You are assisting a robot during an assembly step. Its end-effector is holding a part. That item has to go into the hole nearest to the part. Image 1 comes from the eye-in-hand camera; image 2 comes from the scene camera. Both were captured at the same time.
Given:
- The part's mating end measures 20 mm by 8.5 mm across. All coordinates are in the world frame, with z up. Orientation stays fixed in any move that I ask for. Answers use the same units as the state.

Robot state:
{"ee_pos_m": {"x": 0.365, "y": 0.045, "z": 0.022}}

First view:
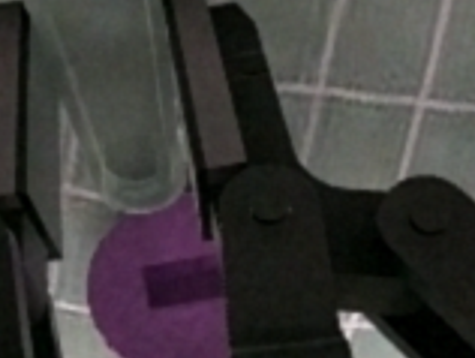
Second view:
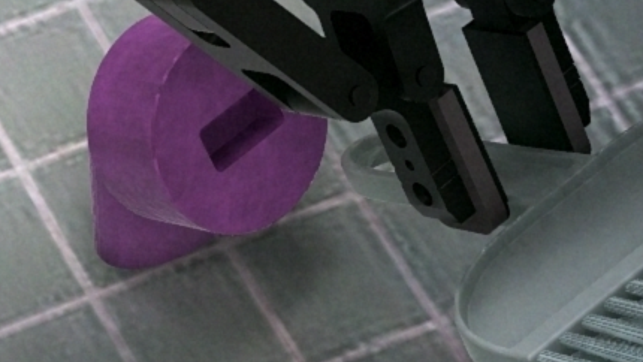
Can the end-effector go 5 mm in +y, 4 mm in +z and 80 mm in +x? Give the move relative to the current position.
{"x": 0.080, "y": 0.005, "z": 0.004}
